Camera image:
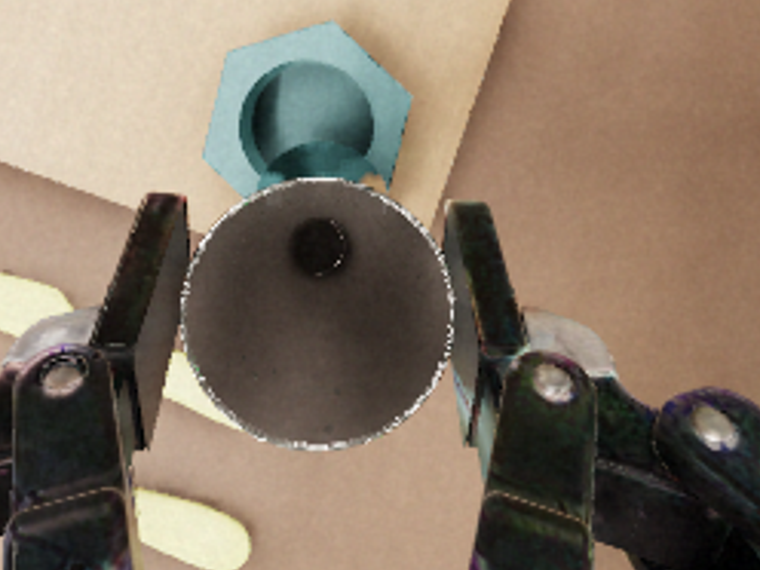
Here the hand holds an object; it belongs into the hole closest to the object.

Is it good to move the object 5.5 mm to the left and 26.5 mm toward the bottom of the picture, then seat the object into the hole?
No. That move goes the wrong way. Swing the object's tail end 4 degrees to the left, pivoting on its leading end. Move the object 5.5 mm to the left and 26.5 mm toward the top of the picture. Then slide it straight in.
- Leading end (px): (321, 209)
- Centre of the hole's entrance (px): (306, 127)
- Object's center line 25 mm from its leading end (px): (320, 223)
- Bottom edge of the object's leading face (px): (321, 277)
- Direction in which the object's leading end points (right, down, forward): [-0.01, -0.03, 1.00]
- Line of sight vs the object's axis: 9 degrees

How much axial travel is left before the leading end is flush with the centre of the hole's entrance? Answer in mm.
Hard to tell when looking along the axis: about 0 to 13 mm. A look from the side would settle it.
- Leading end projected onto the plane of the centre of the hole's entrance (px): (322, 207)
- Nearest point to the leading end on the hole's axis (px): (304, 128)
